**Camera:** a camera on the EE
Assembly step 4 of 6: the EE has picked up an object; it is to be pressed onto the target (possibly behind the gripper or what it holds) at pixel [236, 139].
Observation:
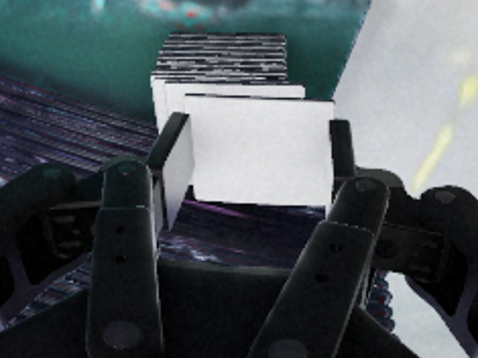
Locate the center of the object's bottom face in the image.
[259, 152]
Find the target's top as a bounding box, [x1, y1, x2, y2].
[162, 81, 306, 189]
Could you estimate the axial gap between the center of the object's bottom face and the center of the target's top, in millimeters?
8.9 mm
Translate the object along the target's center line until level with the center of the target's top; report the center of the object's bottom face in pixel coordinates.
[261, 136]
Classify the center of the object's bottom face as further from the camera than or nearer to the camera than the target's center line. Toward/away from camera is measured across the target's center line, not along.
Nearer
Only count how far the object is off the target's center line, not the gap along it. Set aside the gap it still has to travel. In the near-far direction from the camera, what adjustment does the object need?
Move it farther from the camera.
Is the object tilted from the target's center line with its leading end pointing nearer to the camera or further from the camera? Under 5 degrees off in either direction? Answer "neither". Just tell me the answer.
neither
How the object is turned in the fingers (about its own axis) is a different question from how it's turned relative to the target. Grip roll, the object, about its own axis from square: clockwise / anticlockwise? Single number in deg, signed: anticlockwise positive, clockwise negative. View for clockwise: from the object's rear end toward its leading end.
1
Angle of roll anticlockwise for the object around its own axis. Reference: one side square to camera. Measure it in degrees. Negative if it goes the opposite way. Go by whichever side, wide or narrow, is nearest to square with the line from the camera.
7
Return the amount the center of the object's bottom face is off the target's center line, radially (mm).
9.0 mm
